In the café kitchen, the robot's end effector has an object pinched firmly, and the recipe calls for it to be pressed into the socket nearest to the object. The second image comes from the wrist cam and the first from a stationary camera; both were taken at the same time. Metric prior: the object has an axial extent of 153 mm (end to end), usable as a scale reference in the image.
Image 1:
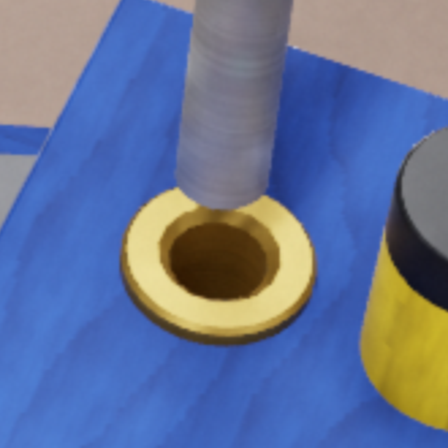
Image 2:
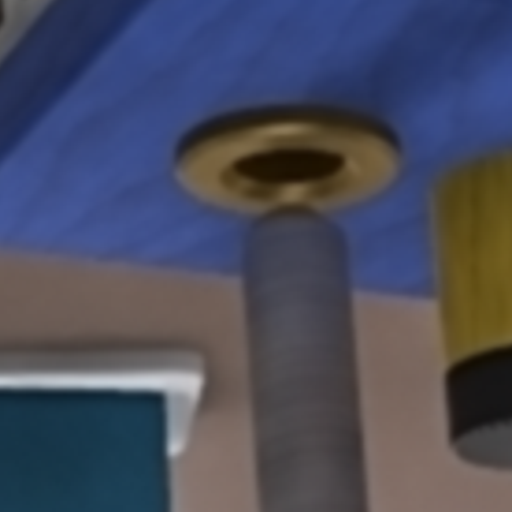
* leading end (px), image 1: x=219, y=193
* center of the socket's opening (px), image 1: x=219, y=253
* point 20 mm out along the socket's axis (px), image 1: x=246, y=100
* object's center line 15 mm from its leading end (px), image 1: x=236, y=60
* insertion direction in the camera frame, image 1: [-0.08, 0.62, 0.78]
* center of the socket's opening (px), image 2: x=290, y=175
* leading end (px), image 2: x=291, y=219
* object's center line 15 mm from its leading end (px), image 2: x=306, y=410
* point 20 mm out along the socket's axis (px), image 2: x=309, y=437
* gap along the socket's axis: 4 mm
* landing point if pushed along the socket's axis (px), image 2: x=287, y=160
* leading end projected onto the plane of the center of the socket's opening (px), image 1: x=213, y=226

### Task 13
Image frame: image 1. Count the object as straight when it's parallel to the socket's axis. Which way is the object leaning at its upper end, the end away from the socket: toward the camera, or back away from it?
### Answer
Back away from it

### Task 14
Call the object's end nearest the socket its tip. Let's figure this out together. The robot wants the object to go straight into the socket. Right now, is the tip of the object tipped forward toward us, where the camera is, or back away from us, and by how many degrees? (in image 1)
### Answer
Forward toward us, 7 degrees.

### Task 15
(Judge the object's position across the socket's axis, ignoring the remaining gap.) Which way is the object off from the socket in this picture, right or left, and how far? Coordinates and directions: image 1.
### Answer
Left, 1 mm

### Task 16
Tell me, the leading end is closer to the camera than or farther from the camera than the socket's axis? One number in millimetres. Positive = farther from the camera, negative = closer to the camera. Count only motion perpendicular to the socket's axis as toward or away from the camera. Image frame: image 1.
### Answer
+3

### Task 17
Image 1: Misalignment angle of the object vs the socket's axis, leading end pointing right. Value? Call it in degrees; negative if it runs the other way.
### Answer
+2

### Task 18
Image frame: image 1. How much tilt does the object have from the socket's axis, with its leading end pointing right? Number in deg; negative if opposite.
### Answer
+2
